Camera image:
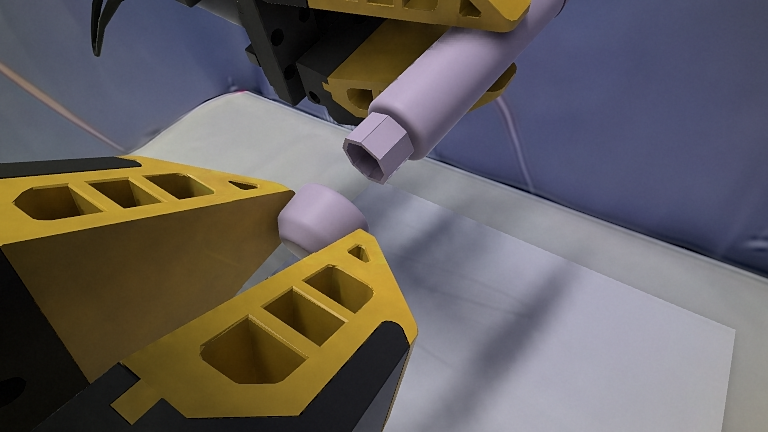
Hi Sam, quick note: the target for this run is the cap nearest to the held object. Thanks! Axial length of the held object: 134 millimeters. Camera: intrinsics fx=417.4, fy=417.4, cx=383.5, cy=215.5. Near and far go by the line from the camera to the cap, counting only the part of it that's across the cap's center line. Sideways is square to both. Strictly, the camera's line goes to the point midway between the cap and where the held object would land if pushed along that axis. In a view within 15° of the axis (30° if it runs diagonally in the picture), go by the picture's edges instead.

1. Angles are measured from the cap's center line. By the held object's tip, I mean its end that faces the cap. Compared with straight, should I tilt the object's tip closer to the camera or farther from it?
Closer to the camera.
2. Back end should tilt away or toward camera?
away
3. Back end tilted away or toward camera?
toward
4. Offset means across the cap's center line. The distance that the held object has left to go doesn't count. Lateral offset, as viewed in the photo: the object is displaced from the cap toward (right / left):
Left
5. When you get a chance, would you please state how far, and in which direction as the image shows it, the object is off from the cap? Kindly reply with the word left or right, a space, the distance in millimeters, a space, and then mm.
left 1.9 mm
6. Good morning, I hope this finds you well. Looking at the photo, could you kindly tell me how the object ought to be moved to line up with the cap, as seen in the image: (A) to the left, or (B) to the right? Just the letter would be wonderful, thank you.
B
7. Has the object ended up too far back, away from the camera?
No
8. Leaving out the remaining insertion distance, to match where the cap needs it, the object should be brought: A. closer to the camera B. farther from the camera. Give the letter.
B
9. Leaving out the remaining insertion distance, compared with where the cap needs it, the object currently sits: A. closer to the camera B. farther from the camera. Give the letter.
A
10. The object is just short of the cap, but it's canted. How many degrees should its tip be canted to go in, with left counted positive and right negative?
-6°
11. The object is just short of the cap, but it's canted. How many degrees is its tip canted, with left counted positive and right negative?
+6°
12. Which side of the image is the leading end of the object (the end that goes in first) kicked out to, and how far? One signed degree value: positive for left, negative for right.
6°
